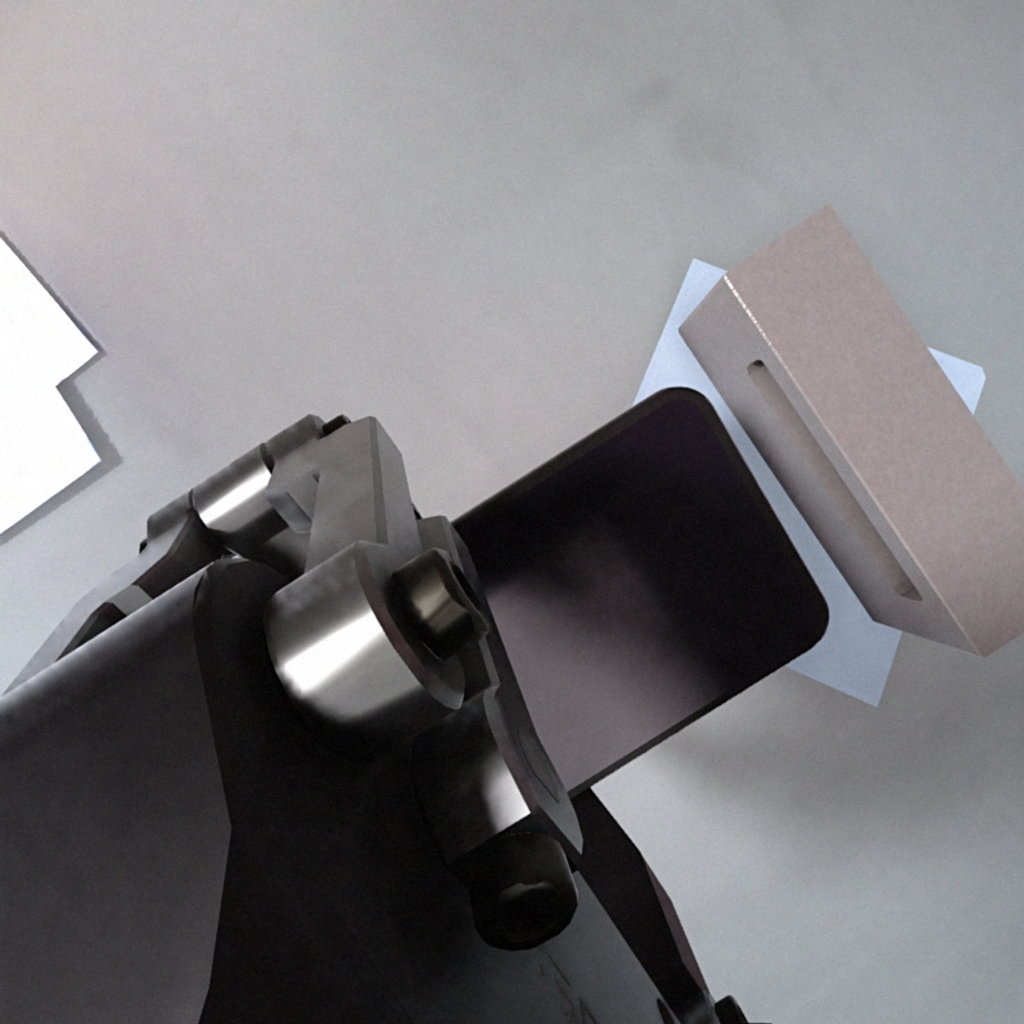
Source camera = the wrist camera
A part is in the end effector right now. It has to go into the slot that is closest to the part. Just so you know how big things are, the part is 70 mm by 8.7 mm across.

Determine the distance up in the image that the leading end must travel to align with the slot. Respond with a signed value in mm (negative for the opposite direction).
-4.5
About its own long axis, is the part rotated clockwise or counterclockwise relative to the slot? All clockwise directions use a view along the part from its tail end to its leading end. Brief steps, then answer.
Across its leading end, its midline runs from x=698, y=386 to x=829, y=611
Matched to the slot, that would run from x=693, y=389 to x=837, y=614
So it's rolled about 6° clockwise
Answer: Clockwise
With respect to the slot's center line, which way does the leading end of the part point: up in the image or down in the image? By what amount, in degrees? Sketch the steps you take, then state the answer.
Leading end at x=765, y=501
50 mm back along its center line: x=581, y=616
If it were straight, that would be at x=584, y=621
The difference has a component of 5.1 px up in the image
At about 4.39 px/mm, that's 5.1 / 4.39 = 1.2 mm
Its tail end leans asin(1.2 / 50) = 1° that way, so its leading end points down in the image
Answer: 1° down
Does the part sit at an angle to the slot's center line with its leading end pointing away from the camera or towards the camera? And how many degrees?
1° away
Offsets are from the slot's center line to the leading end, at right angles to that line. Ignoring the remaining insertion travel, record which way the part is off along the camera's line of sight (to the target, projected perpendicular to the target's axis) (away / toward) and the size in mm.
Toward, 17.1 mm
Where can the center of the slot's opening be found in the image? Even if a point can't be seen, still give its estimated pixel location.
x=831, y=480
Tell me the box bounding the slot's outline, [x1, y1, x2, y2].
[743, 356, 926, 602]
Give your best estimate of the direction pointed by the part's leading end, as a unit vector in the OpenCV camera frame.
[0.85, -0.53, -0.01]
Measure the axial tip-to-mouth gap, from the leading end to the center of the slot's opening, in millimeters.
21.8
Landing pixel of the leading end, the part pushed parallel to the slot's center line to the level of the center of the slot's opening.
x=845, y=448
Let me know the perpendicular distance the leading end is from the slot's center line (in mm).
17.7
